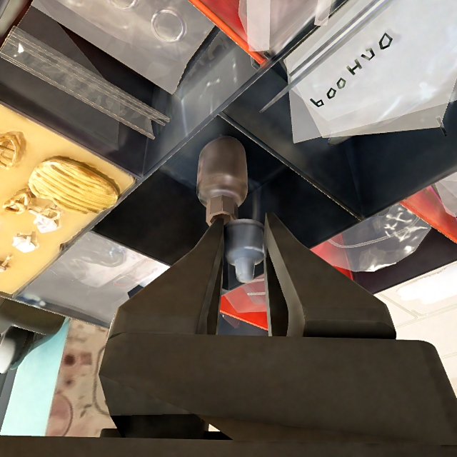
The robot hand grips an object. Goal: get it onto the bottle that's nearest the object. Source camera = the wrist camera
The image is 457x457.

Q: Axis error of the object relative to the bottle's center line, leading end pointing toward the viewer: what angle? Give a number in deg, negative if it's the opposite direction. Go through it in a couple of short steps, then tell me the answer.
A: If it were straight, the object would be seen about 53° from end-on
It's seen about 60° from end-on
Its rear end leans 60 - 53 = 7° away from the viewer, so its leading end points toward the viewer
Final answer: +7

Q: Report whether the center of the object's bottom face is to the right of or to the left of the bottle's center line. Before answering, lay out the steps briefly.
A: Leading end at (243, 229), bottle at (222, 221)
Gap along the axis ≈ 3.2 mm
Pushed straight on, it lands at (242, 222)
Its miss has a component of 20.5 px to the right
Scale that way ≈ 2.5 px/mm
Offset = 20.5 / 2.5 = 8.2 mm
Final answer: right

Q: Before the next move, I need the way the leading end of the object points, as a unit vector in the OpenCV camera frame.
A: [-0.01, -0.86, 0.50]

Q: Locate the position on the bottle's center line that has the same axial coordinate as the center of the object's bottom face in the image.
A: (222, 227)
